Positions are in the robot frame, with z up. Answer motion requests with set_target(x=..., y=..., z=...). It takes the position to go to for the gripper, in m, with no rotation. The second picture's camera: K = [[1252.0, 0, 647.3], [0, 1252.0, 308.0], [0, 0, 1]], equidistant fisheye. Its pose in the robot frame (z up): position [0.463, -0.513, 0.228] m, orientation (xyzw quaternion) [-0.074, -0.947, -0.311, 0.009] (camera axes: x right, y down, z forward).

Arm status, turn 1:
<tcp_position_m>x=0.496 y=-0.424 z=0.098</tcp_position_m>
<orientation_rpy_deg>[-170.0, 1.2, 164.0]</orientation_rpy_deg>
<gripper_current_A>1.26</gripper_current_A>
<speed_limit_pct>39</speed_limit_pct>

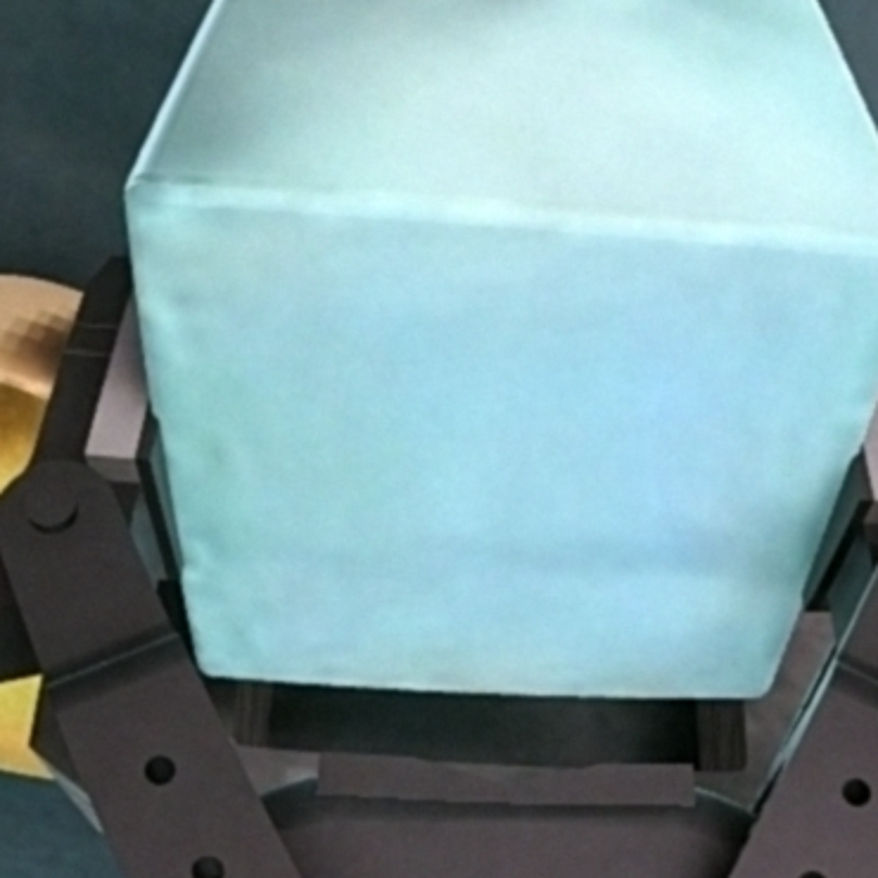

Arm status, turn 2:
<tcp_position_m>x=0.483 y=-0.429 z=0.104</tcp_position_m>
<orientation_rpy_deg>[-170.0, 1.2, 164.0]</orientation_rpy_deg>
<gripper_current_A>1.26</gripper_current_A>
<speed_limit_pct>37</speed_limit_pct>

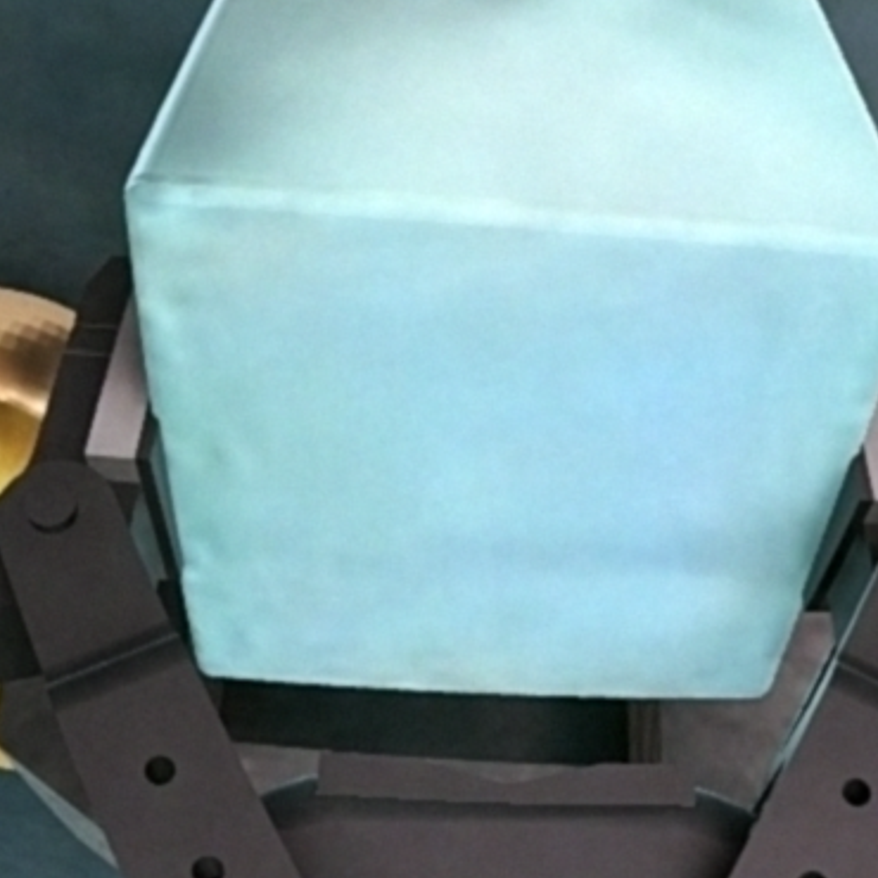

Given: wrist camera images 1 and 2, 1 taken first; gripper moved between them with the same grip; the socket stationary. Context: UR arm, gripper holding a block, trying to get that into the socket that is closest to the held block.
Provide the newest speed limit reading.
37%
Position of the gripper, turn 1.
x=0.496 y=-0.424 z=0.098
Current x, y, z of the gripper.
x=0.483 y=-0.429 z=0.104
